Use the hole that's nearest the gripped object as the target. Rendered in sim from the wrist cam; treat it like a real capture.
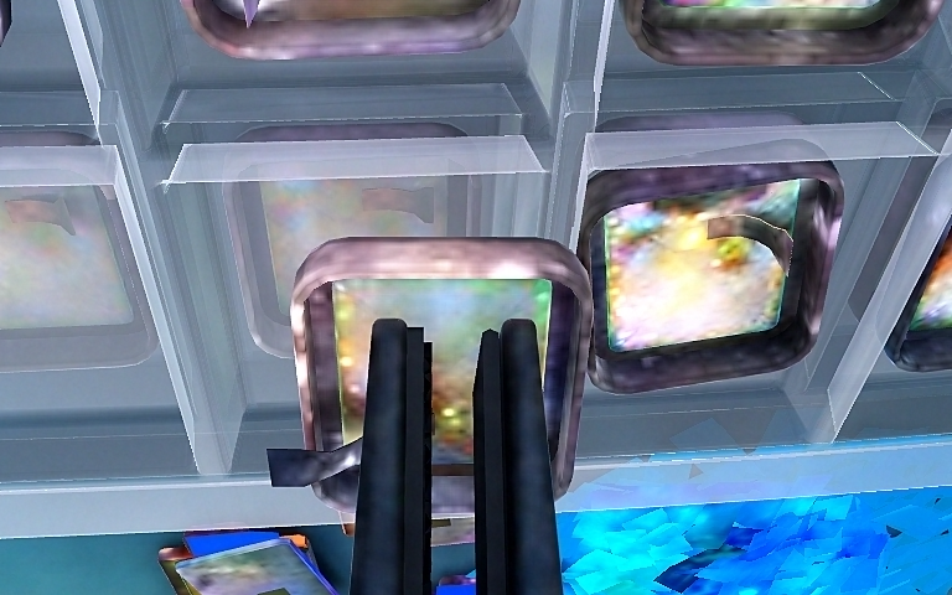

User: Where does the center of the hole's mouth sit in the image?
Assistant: (365, 345)
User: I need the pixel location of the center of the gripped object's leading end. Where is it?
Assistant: (441, 362)
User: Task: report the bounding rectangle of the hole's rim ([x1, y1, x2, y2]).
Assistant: [156, 172, 548, 476]
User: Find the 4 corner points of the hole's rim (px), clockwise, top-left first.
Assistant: (156, 181), (548, 172), (512, 461), (228, 476)
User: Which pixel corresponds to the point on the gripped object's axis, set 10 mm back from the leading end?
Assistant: (442, 409)
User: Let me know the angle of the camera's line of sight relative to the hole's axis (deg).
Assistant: 49 degrees
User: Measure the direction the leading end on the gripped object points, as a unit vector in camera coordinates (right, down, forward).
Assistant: [-0.04, -0.60, 0.80]
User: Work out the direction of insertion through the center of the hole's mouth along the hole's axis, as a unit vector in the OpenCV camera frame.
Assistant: [-0.09, -0.72, 0.69]
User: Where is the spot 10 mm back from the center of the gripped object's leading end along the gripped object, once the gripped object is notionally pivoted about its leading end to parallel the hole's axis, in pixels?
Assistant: (446, 417)
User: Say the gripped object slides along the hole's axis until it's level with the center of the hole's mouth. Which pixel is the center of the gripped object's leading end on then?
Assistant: (438, 330)
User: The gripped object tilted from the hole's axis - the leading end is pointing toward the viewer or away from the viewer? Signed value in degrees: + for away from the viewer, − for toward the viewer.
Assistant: 9
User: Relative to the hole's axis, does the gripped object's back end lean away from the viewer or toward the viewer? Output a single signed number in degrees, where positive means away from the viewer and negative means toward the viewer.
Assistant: -9
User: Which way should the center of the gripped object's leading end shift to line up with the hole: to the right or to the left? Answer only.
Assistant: left
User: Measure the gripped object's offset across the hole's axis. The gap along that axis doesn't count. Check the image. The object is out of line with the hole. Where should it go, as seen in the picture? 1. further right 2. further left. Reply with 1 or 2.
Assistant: 2
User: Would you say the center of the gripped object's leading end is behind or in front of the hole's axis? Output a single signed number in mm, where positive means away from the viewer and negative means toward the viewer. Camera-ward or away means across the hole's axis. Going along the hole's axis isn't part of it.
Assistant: -2.6
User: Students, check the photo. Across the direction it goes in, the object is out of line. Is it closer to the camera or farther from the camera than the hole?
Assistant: Closer
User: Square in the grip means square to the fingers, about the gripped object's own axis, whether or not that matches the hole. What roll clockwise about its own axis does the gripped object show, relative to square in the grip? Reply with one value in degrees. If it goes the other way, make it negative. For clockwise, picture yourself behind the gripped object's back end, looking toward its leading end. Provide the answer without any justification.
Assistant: -1
